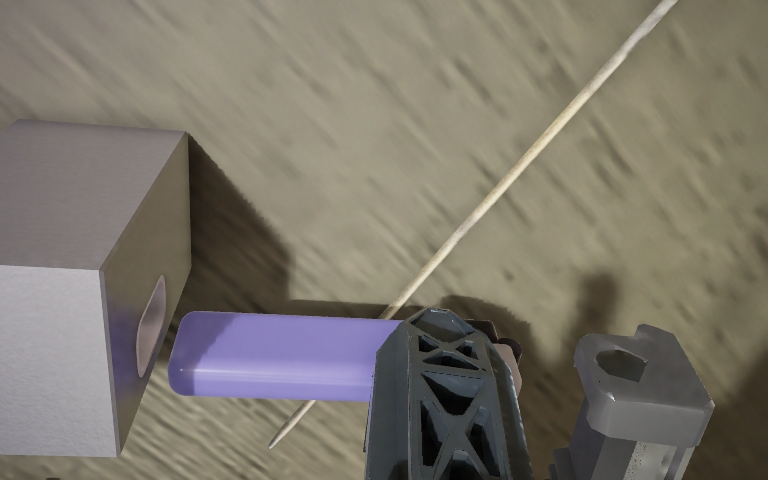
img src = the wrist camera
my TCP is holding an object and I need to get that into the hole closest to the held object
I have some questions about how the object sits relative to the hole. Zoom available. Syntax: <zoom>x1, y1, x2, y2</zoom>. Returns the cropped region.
<zoom>50, 130, 400, 480</zoom>
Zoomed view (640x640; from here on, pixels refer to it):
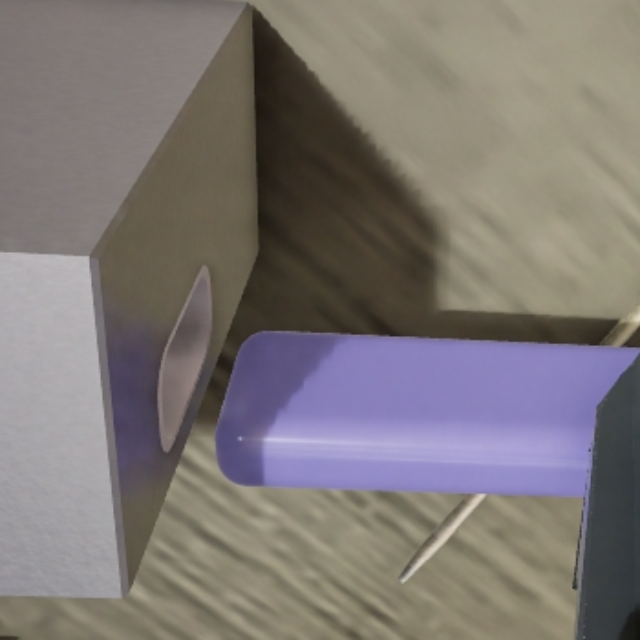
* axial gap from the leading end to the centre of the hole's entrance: 2.7 mm
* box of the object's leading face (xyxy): [209, 336, 242, 477]
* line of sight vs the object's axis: 80°
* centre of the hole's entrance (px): (187, 354)
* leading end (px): (227, 404)

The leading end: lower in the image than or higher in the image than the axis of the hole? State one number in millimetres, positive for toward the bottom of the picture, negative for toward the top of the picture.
5.9

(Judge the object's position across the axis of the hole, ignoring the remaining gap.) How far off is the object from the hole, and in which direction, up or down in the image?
5.9 mm down

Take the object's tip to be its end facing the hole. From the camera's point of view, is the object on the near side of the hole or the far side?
The far side.
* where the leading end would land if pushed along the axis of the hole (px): (205, 403)

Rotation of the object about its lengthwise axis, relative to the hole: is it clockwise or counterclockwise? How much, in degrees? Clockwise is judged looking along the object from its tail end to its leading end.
counterclockwise, 7°
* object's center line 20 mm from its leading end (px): (385, 410)
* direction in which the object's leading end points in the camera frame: [-0.99, -0.06, -0.11]
